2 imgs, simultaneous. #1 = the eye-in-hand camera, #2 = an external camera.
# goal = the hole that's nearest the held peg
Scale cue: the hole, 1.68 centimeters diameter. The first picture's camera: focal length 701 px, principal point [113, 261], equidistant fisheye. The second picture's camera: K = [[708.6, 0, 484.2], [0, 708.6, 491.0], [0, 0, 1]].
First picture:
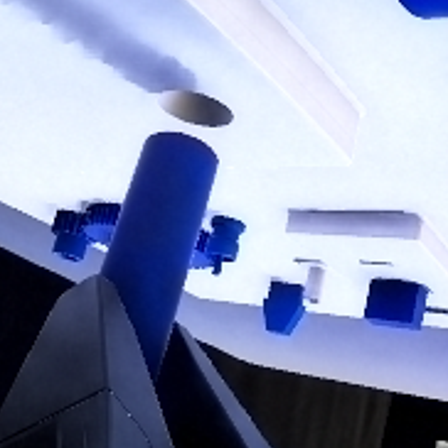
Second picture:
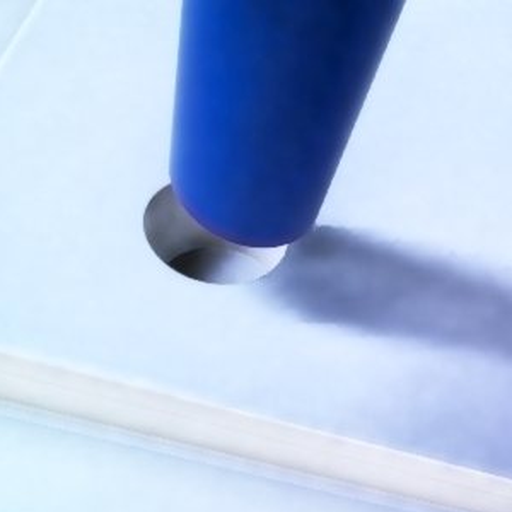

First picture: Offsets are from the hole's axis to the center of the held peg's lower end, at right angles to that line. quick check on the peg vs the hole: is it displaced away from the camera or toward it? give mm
toward the camera, 6 mm
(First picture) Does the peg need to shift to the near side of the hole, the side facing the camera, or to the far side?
far
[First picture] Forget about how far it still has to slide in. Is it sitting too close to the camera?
Yes
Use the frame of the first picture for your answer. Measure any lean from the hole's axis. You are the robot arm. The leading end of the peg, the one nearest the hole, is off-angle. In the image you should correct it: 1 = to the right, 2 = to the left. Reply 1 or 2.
2
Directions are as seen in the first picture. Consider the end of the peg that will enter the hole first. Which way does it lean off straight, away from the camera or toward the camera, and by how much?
Away from the camera, 10.8°
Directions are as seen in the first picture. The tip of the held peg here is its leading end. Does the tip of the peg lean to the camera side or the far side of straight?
It leans to the far side, by 10.8°.
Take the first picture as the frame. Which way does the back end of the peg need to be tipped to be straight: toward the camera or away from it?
The back end needs to be tipped away from the camera.
